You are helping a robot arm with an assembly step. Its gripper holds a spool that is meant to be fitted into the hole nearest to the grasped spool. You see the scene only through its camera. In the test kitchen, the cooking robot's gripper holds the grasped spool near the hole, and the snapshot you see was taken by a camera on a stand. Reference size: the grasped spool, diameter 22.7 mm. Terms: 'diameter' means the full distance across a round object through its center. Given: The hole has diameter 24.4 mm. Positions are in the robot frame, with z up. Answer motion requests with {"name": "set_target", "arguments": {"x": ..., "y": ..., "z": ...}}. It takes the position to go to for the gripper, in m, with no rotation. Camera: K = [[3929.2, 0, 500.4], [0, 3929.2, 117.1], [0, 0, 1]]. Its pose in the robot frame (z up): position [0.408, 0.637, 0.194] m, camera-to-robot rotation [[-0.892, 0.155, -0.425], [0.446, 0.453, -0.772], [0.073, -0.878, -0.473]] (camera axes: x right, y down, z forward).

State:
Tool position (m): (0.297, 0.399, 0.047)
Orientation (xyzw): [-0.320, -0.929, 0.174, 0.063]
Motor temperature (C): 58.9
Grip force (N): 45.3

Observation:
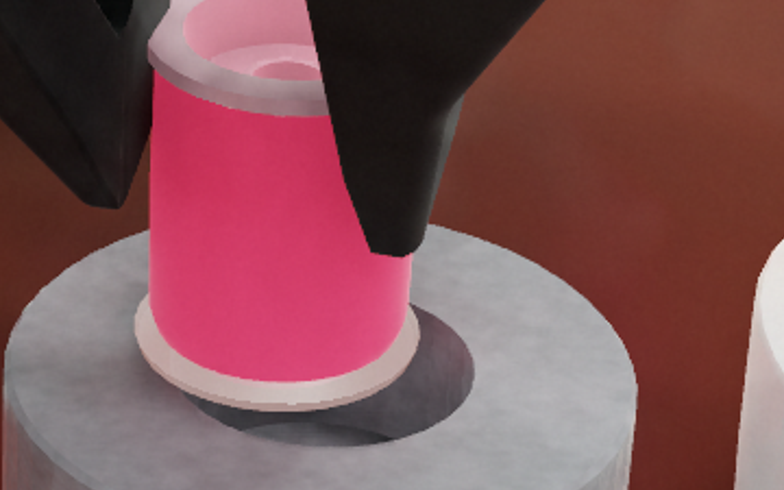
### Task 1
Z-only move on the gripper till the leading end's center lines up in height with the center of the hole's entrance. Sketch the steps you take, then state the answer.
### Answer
Now at (0.297, 0.399, 0.047)
Move by (0.000, 0.000, -0.002)
x: 0.297 + 0.000 = 0.297
y: 0.399 + 0.000 = 0.399
z: 0.047 - 0.002 = 0.045
=> {"name": "set_target", "arguments": {"x": 0.297, "y": 0.399, "z": 0.045}}

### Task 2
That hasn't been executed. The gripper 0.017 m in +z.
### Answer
{"name": "set_target", "arguments": {"x": 0.297, "y": 0.399, "z": 0.064}}
